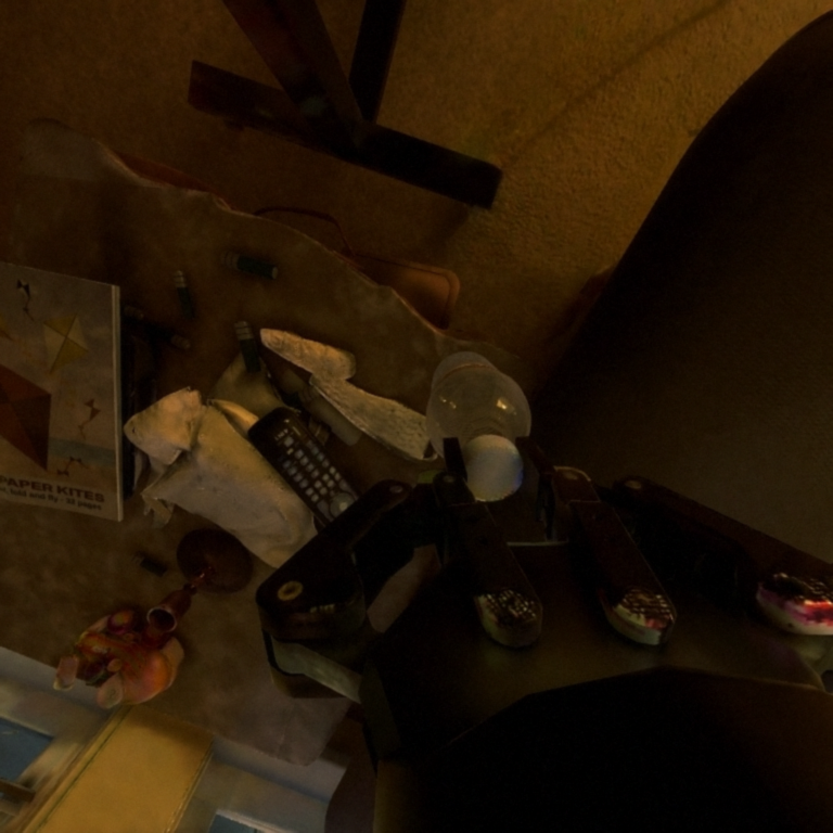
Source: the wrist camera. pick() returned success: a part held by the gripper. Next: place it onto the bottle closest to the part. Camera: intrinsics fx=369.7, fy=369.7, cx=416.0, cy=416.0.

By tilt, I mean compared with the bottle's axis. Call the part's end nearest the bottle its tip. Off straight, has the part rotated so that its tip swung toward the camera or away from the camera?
Toward the camera
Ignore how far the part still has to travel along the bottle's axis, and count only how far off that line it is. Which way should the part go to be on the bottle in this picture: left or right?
right
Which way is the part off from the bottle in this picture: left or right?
left
